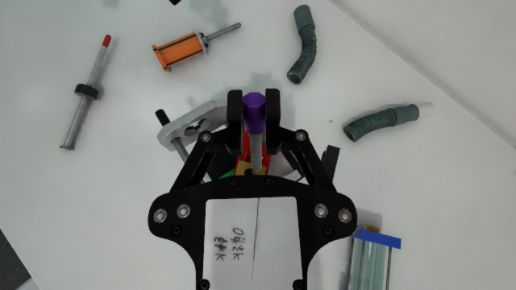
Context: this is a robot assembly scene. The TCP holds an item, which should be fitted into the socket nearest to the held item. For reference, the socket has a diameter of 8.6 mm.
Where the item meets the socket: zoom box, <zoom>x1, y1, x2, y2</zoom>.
<zoom>210, 100, 310, 200</zoom>
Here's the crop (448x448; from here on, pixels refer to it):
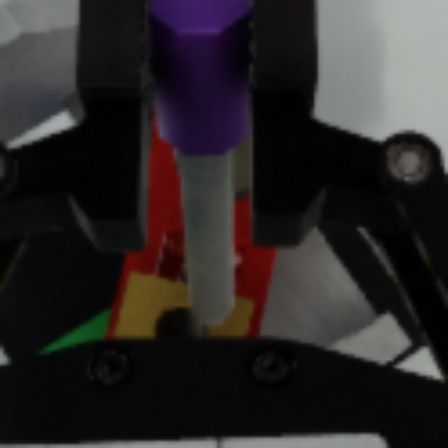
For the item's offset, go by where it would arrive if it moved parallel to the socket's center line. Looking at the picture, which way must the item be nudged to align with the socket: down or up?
Down
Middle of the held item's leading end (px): (211, 315)
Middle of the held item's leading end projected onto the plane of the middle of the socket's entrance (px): (211, 318)
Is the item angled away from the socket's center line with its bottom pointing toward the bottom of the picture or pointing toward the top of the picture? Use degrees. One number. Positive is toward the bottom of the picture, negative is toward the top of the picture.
22
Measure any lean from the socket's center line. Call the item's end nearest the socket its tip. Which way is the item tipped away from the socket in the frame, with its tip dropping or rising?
dropping
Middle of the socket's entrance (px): (181, 331)
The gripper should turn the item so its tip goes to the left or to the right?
So the tip goes to the left.
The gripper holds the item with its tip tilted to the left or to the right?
The tip is tilted to the right.
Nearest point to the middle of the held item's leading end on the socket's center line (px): (181, 328)
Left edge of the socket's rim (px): (156, 331)
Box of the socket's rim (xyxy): [157, 308, 204, 355]
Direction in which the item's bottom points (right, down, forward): [0.02, 0.62, 0.79]
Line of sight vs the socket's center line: 9°
